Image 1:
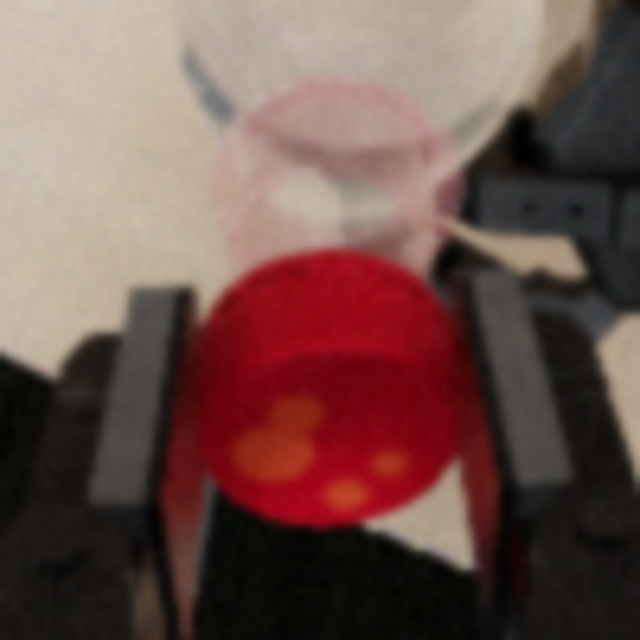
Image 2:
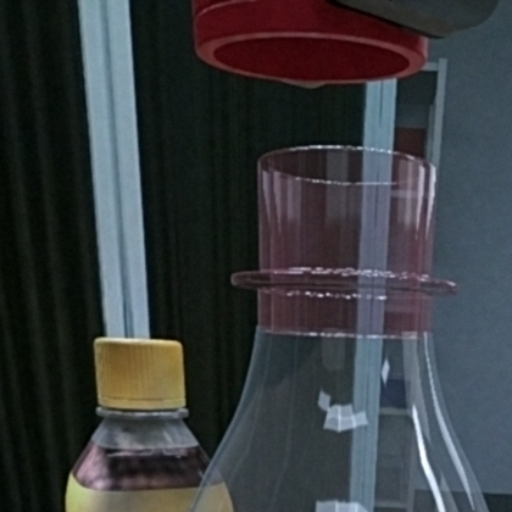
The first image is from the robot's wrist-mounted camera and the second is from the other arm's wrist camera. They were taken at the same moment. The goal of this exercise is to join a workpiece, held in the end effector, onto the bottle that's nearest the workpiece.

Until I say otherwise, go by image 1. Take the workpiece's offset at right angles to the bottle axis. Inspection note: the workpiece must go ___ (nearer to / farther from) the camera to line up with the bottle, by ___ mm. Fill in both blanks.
Nearer to, 6 mm

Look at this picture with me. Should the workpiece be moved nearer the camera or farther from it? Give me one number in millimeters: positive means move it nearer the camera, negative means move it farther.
+6 mm

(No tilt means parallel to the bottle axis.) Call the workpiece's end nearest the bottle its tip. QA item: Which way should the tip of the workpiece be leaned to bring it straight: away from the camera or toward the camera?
The tip should be leaned 4° away from the camera.

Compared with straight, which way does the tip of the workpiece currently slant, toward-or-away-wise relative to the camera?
Toward the camera

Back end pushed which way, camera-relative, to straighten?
Toward the camera.

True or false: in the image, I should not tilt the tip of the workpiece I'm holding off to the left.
True

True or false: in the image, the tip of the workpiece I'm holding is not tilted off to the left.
False
